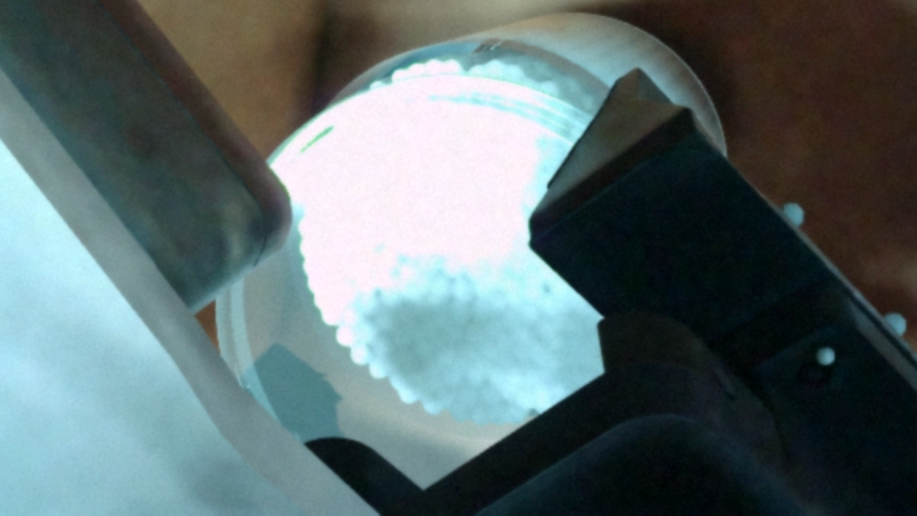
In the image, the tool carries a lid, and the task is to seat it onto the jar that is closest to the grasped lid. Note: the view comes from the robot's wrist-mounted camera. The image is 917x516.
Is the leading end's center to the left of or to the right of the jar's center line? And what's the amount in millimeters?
10 mm right
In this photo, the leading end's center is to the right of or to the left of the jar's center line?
Right
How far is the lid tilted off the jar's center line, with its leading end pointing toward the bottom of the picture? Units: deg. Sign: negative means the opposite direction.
-1
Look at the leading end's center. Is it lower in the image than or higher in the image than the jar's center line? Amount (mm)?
3 mm lower
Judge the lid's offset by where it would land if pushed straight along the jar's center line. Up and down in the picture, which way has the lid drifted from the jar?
Down
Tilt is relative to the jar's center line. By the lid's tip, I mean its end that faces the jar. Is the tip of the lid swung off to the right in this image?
No.
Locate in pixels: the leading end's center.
(462, 327)
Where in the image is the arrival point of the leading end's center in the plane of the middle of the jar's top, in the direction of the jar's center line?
(522, 270)
